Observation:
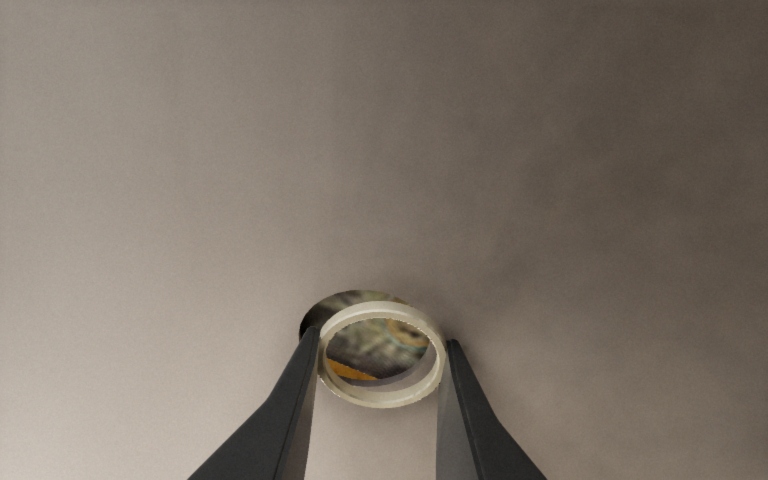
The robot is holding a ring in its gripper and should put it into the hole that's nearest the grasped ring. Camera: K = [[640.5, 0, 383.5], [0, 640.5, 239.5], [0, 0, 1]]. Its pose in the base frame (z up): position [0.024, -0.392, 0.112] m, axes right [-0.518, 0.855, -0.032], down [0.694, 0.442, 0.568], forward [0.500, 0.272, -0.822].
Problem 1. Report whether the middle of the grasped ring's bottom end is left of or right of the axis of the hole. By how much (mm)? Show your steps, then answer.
Leading end at (381, 352), hole at (364, 340)
Gap along the axis ≈ 1.7 mm
Pushed straight in, it lands at (381, 346)
Its miss has a component of 17.5 px right
Scale that way ≈ 4.31 px/mm
Offset = 17.5 / 4.31 = 4.1 mm
So: Right, 4.1 mm

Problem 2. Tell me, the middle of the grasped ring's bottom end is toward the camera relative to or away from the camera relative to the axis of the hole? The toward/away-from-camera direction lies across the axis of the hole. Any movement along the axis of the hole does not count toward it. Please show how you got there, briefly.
Leading end at (381, 352), hole at (364, 340)
Gap along the axis ≈ 1.7 mm
Pushed straight in, it lands at (381, 346)
Its miss has a component of 4.8 px away from the camera
Scale that way ≈ 3.14 px/mm
Offset = 4.8 / 3.14 = 1.5 mm
So: Away

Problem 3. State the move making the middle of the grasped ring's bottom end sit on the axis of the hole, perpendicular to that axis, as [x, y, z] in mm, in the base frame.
[0.5, -4.3, 0.0]

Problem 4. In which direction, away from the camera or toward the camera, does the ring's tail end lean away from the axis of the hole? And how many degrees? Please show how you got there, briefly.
Leading end at (381, 352)
10 mm back along its center line: (380, 384)
If it were straight, that would be at (379, 385)
The difference has a component of 0.9 px toward the camera
At about 3.19 px/mm, that's 0.9 / 3.19 = 0.3 mm
Its tail end leans asin(0.3 / 10) = 2° that way, so its leading end points away from the camera
So: Toward, 2 deg

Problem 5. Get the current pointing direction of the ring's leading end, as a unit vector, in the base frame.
[0.03, 0.01, -1.00]

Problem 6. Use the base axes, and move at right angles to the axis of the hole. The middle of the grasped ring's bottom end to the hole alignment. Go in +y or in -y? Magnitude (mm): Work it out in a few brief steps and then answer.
Move right ≈ -4.1 mm, along [-0.47, 0.88, 0.00]
Move away from the camera ≈ -1.5 mm, along [0.88, 0.47, 0.00]
y: -4.1 × 0.88 + -1.5 × 0.47 = -4.3 mm
So: -y, 4.3 mm
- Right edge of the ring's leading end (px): (447, 356)
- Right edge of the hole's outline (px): (430, 345)
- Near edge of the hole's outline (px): (367, 289)
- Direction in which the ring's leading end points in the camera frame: [0.02, -0.54, 0.84]
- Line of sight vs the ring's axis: 43 deg
